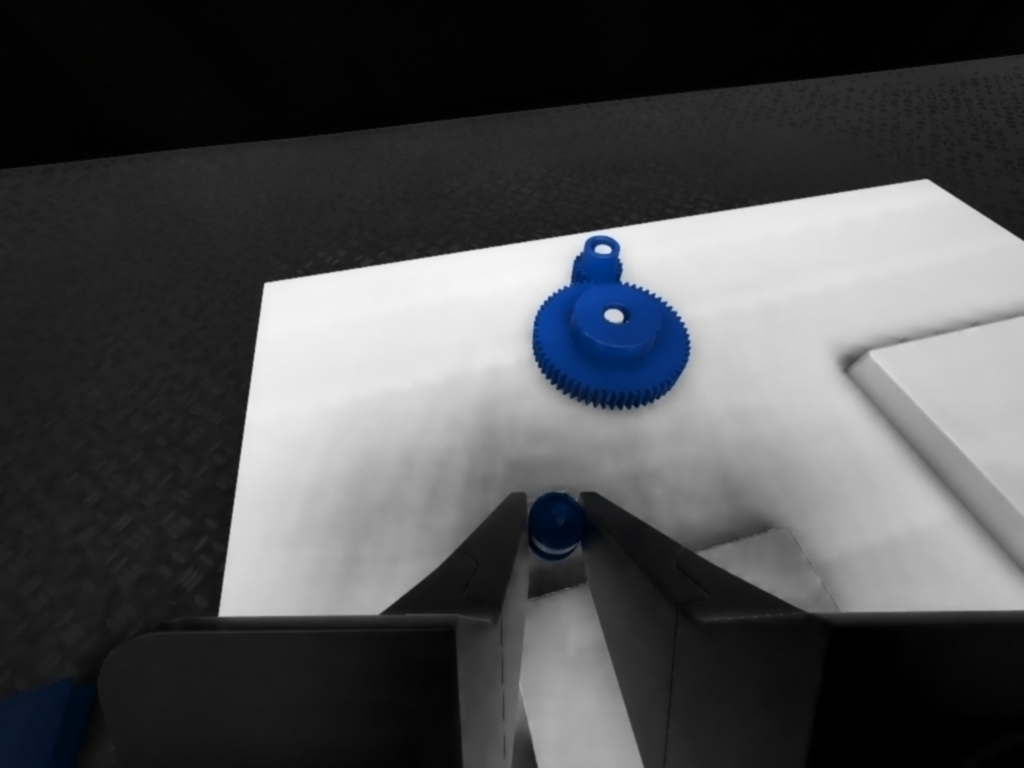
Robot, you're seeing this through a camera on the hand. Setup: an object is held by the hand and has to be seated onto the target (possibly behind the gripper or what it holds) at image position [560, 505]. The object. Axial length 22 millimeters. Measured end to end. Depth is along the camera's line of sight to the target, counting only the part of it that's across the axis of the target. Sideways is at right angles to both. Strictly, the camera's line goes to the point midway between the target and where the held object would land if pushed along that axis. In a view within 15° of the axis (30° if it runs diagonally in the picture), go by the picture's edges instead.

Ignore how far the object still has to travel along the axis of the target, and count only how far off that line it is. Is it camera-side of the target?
Yes.
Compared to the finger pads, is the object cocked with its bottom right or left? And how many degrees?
left, 1.3°
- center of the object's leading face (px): [551, 533]
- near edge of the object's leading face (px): [542, 561]
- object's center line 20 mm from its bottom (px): [559, 513]
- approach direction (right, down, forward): [0.00, 0.56, 0.83]
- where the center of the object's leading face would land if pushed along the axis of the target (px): [550, 536]
